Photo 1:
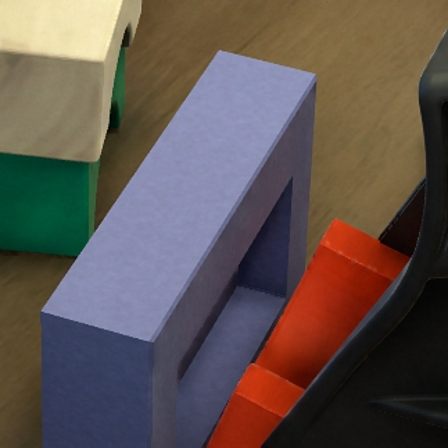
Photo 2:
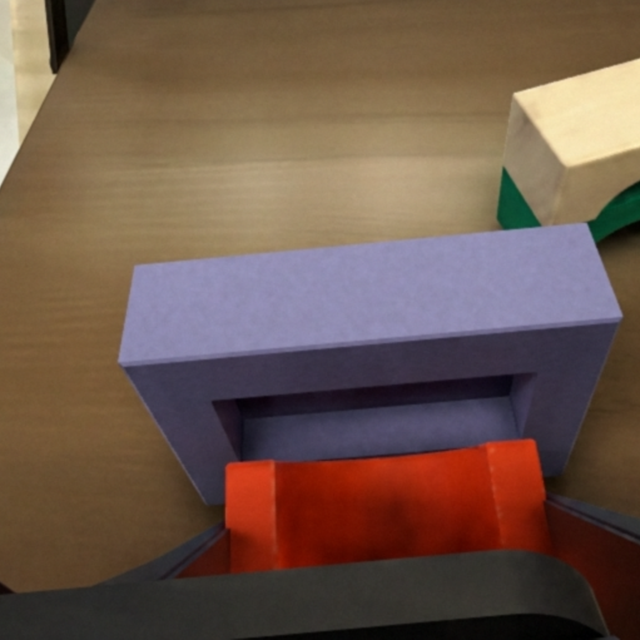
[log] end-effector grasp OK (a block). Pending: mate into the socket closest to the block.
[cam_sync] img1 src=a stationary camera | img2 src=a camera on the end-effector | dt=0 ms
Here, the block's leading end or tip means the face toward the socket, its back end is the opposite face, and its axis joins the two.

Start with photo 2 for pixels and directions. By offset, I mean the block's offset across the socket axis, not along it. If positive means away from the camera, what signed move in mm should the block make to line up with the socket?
-2.1 mm

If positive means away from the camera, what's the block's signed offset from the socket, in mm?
+2.1 mm

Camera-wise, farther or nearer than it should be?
Farther

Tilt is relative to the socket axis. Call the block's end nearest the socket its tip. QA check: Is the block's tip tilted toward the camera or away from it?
The tip is tilted 17° toward the camera.

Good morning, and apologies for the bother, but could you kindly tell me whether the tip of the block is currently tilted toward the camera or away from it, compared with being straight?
Toward
